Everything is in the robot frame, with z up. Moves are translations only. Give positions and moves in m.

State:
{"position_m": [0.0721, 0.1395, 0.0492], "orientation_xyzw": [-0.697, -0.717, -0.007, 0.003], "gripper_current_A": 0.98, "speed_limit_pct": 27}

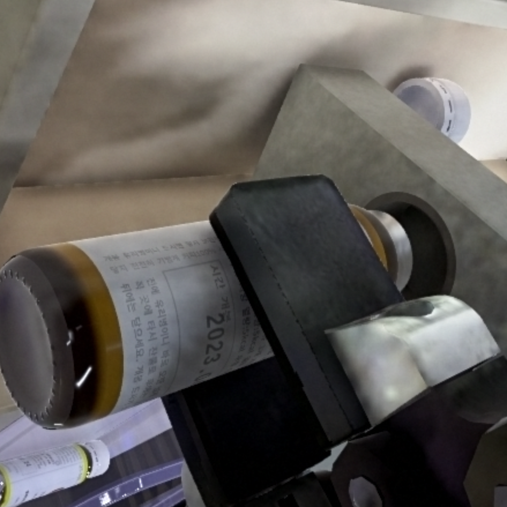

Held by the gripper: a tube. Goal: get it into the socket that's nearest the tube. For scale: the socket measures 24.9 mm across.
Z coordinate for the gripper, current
0.0492
